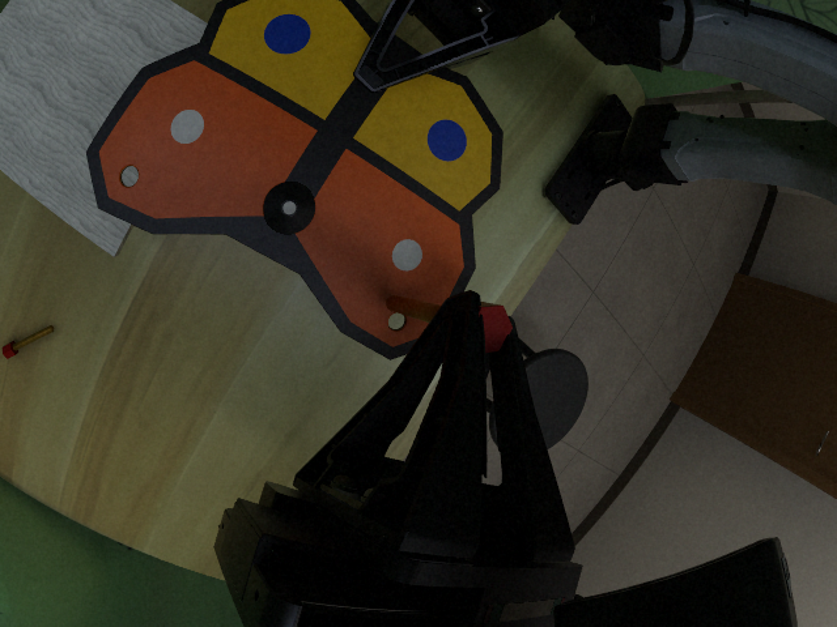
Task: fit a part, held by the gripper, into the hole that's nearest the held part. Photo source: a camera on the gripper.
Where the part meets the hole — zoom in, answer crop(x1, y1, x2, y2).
crop(310, 240, 450, 380)
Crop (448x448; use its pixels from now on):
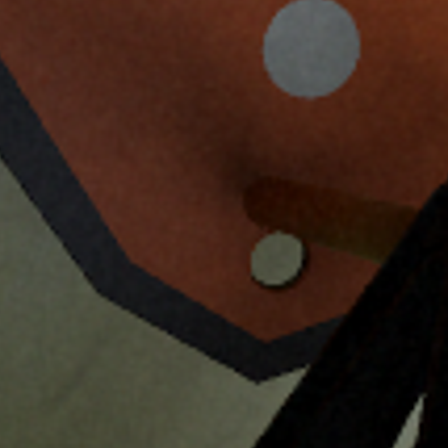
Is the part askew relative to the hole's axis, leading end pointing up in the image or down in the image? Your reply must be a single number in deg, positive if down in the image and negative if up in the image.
8
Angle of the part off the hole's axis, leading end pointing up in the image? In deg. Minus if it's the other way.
-8
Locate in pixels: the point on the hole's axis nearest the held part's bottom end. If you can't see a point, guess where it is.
(286, 268)
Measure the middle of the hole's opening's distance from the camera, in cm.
20.4 cm
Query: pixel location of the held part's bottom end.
(263, 200)
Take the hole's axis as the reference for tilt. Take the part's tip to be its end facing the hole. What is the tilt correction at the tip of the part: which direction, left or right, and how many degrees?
Right, 6°
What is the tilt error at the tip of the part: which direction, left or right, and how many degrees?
Left, 6°
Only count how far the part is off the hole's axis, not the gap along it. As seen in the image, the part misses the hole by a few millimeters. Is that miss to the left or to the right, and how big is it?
To the left, 3.6 mm
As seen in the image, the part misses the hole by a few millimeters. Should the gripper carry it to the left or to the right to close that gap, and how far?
To the right, 3.6 mm
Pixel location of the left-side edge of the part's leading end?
(239, 203)
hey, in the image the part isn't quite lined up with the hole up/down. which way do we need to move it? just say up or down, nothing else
down
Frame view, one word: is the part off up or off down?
up
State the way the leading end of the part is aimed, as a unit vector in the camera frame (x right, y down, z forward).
[-0.44, -0.13, 0.89]
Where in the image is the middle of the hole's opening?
(279, 261)
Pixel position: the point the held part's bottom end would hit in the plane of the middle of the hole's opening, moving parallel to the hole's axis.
(256, 194)
